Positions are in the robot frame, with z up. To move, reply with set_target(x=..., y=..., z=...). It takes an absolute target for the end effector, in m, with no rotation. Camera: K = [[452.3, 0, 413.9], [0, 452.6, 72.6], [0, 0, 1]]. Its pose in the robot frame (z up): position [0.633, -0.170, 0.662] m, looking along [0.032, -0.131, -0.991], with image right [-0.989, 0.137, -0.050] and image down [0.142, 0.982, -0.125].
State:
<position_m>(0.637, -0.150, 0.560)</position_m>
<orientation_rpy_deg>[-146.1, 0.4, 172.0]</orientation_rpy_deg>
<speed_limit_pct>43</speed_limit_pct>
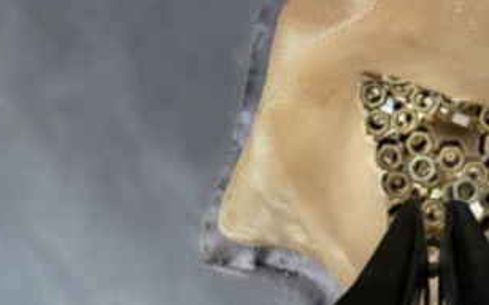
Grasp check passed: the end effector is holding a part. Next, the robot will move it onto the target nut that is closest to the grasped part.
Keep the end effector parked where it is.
set_target(x=0.637, y=-0.150, z=0.560)
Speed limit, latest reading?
43%
